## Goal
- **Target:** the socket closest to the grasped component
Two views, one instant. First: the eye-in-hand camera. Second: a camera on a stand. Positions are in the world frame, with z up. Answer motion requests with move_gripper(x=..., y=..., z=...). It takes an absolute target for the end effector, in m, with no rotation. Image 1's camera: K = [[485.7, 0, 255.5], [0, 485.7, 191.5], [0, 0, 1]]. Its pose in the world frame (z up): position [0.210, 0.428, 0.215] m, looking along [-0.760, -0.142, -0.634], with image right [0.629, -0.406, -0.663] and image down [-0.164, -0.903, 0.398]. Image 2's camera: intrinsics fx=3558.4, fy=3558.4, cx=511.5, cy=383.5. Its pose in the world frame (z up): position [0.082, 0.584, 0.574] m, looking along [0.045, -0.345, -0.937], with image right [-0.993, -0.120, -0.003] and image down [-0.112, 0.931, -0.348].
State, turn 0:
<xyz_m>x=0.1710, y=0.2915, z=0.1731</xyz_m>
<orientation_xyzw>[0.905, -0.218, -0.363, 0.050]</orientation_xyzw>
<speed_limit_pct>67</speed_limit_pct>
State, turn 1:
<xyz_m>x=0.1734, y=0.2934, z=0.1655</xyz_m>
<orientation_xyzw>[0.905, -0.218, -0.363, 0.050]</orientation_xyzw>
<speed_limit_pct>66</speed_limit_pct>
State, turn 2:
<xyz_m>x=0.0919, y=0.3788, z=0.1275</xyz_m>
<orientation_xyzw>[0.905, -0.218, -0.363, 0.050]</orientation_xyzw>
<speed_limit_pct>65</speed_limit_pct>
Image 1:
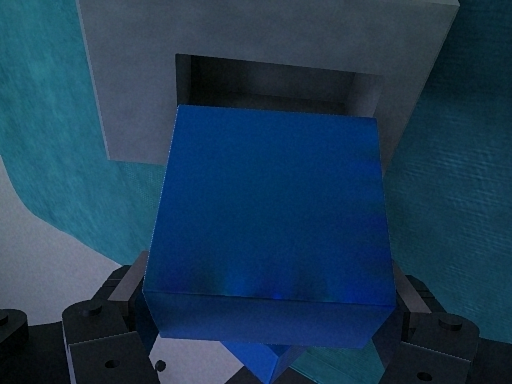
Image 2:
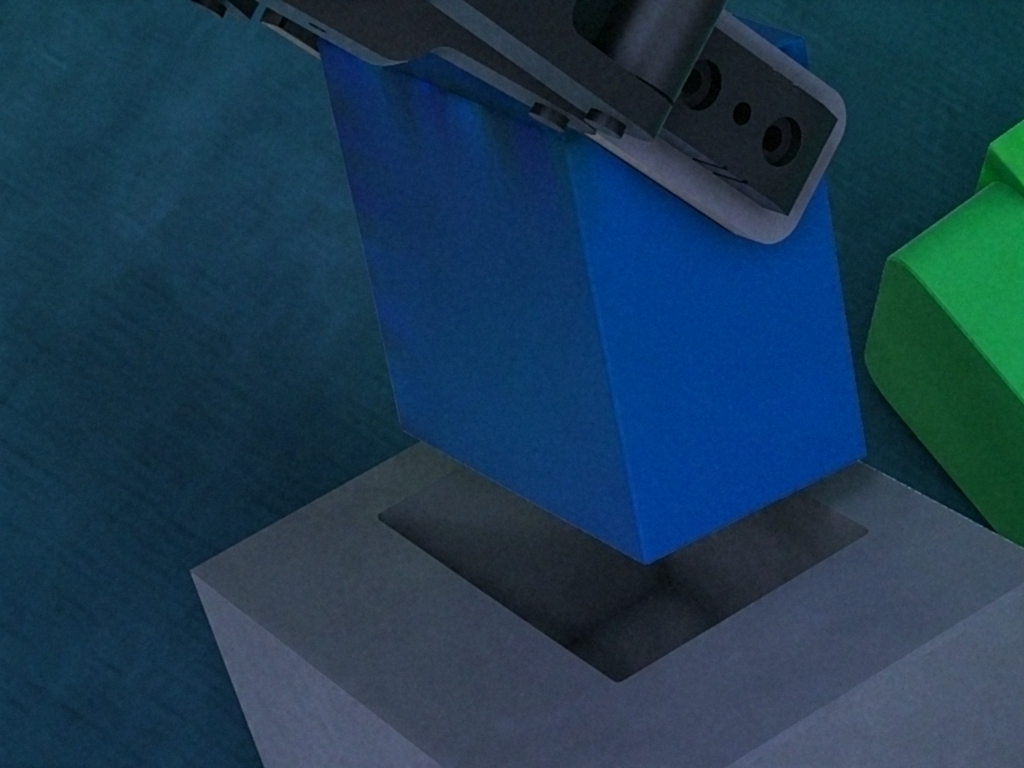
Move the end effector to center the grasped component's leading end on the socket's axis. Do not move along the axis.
move_gripper(x=0.0960, y=0.3831, z=0.1290)

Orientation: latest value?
[0.905, -0.218, -0.363, 0.050]

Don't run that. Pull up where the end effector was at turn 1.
x=0.1734, y=0.2934, z=0.1655

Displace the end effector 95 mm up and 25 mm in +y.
move_gripper(x=0.0919, y=0.4038, z=0.2225)
